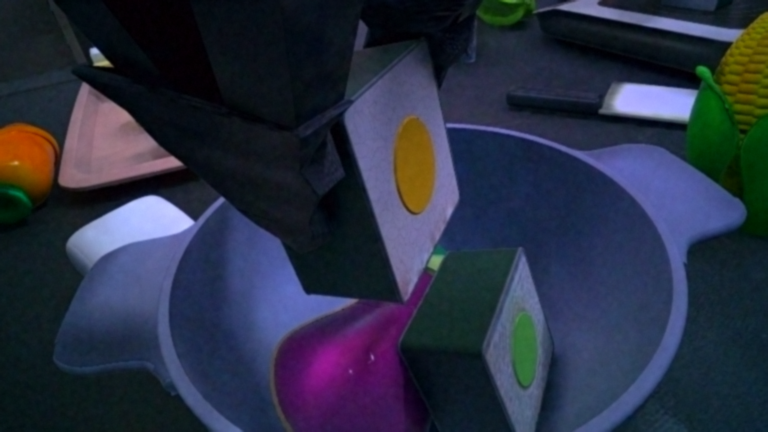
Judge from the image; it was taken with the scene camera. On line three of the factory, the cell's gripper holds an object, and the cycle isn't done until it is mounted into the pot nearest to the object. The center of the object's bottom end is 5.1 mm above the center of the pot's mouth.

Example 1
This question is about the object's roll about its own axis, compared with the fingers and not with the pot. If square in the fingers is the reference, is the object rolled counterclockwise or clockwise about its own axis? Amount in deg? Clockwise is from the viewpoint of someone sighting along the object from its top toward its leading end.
Counterclockwise, 5.5 degrees

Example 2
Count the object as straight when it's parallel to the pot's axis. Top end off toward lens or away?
away

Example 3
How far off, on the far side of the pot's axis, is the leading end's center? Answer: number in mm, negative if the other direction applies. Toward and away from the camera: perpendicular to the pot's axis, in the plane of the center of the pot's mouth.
-9.4

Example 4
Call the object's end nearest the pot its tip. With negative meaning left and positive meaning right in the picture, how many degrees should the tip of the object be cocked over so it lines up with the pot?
-9.2°

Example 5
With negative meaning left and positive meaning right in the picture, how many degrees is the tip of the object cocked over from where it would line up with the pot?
9.2°
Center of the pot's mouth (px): [407, 234]
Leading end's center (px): [390, 244]
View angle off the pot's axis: 51.4 degrees
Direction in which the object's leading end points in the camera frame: [0.26, 0.83, 0.50]
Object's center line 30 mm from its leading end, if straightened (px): [375, 117]
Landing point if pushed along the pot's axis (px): [393, 262]
